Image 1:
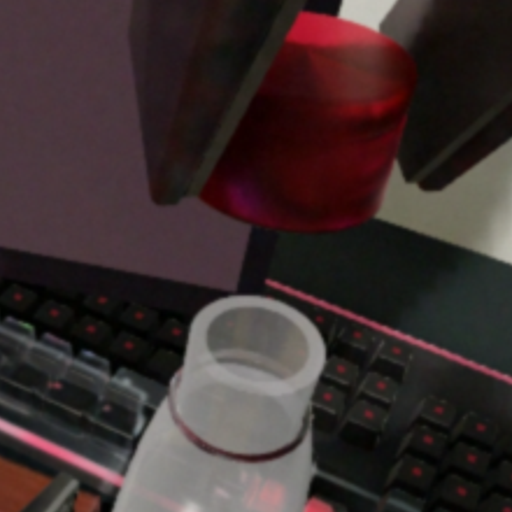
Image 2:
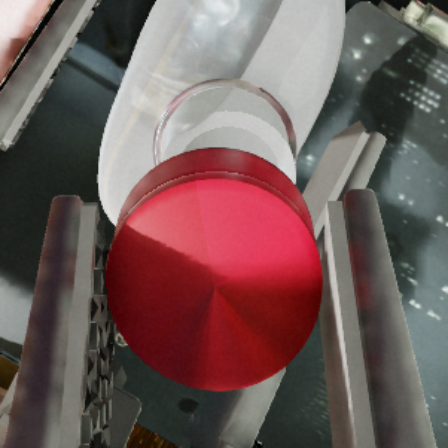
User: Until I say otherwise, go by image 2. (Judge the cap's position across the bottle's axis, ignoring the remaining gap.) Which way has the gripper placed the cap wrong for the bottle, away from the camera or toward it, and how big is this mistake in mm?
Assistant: Toward the camera, 1 mm.

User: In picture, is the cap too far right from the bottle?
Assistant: No

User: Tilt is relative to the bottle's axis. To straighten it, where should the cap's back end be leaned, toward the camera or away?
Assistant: It should be leaned away from the camera.

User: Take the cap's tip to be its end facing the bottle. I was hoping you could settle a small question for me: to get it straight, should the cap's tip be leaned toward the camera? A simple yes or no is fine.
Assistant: Yes
